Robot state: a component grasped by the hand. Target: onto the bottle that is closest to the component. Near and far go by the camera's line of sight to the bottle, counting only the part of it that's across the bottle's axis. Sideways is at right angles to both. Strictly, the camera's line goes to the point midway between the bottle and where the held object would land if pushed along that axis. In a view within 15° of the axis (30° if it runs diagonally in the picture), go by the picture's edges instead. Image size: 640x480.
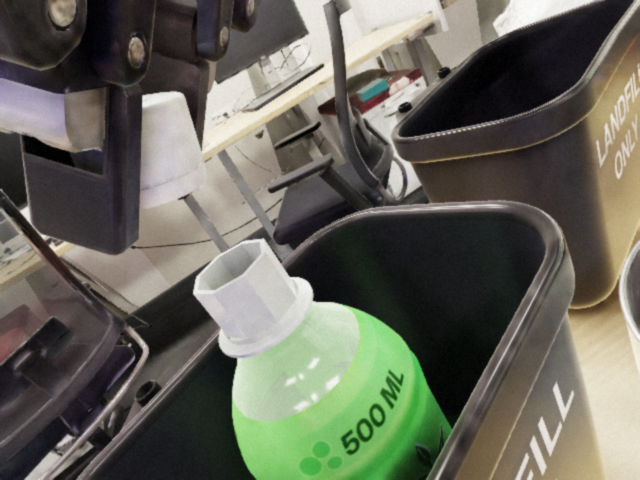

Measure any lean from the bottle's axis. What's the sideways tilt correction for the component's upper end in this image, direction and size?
Left, 17°

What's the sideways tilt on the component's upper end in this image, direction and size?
Right, 17°

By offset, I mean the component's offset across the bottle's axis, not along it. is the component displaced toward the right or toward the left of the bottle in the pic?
toward the left
